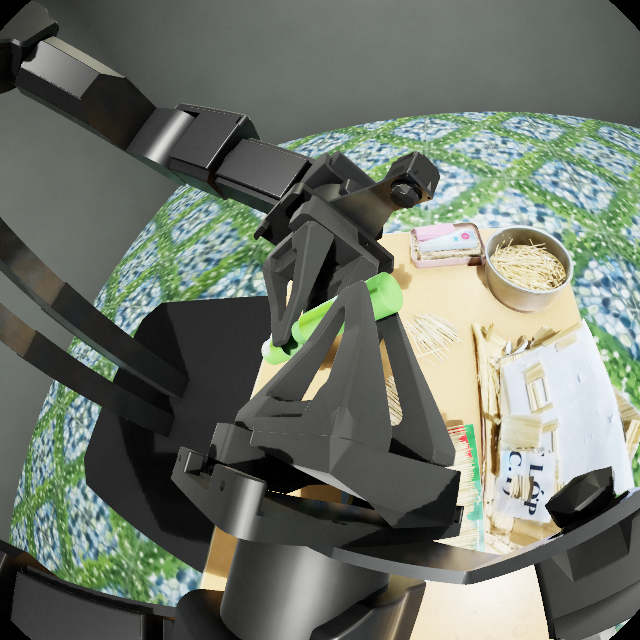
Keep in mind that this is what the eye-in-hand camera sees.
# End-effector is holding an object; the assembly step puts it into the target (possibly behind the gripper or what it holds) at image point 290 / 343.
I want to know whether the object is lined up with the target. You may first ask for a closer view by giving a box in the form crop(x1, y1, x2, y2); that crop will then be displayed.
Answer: crop(230, 300, 330, 400)
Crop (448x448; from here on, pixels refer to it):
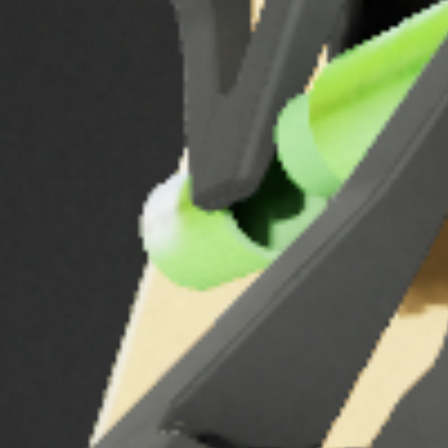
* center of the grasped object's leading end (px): (321, 145)
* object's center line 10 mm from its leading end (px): (366, 125)
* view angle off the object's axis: 40°
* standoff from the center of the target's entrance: 18.1 mm
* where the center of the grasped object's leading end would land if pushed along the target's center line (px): (251, 180)
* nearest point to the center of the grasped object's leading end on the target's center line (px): (344, 164)
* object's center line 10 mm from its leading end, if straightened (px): (365, 124)
